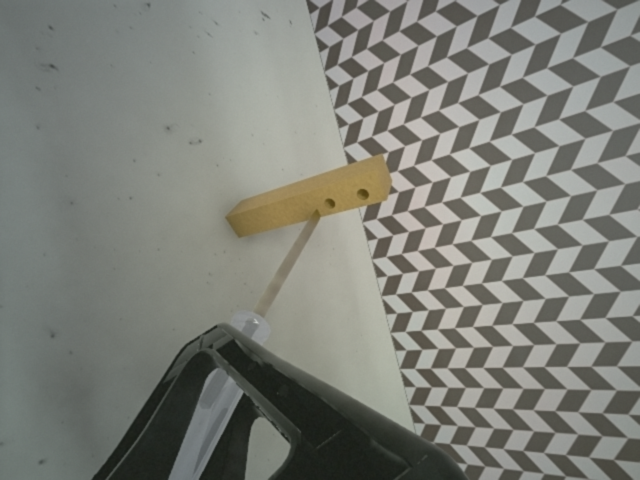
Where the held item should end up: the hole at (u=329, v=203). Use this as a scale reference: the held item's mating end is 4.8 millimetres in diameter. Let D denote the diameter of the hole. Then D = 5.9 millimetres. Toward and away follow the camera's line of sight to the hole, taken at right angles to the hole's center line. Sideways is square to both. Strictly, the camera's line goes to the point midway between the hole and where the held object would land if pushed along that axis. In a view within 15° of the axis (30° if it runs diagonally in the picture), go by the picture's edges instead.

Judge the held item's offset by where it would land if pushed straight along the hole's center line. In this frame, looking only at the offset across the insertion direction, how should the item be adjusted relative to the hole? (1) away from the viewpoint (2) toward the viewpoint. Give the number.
2

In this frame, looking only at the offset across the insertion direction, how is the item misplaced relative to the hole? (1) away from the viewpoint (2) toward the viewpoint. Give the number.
1

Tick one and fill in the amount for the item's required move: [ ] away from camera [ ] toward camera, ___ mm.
Toward camera, 6.1 mm

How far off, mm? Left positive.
2.6 mm

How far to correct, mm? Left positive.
-2.6 mm

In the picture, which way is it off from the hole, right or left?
left
